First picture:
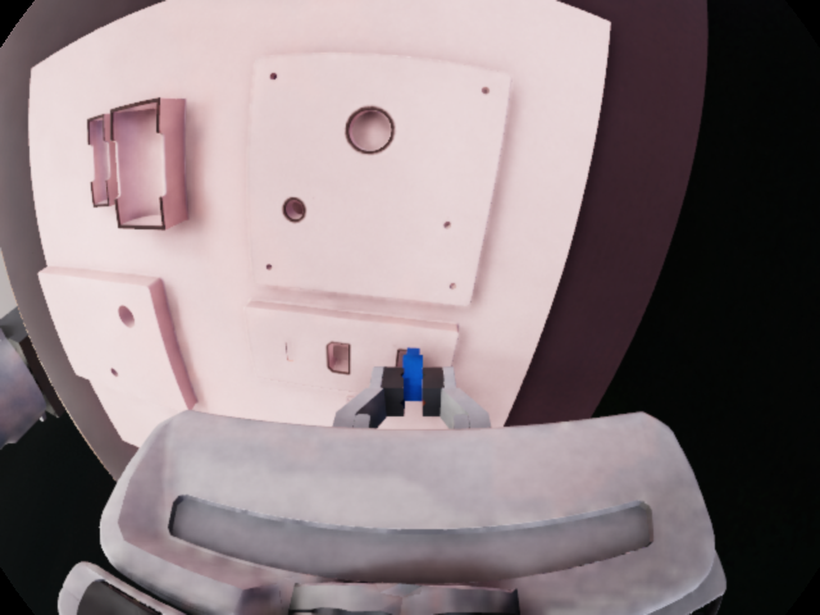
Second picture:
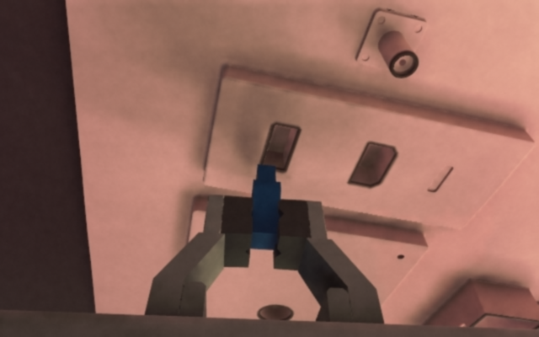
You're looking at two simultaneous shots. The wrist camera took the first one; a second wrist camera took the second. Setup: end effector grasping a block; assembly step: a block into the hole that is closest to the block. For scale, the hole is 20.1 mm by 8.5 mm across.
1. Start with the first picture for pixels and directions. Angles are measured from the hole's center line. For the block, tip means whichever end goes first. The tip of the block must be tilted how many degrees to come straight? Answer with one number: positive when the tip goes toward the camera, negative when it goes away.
+5°
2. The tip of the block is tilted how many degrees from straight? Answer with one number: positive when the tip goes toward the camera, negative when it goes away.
-5°
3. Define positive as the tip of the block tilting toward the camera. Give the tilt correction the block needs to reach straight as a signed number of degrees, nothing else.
5
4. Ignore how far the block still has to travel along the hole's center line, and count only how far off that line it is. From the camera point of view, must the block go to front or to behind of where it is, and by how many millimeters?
To behind, 9 mm
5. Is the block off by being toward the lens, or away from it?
Toward the lens, 9 mm.
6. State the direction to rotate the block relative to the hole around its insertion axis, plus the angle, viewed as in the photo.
clockwise, 8°
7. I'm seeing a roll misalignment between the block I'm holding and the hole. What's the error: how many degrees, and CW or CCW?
8° CCW
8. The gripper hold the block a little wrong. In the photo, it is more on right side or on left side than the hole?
Right side
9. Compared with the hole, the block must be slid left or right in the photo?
Left
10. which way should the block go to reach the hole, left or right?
left
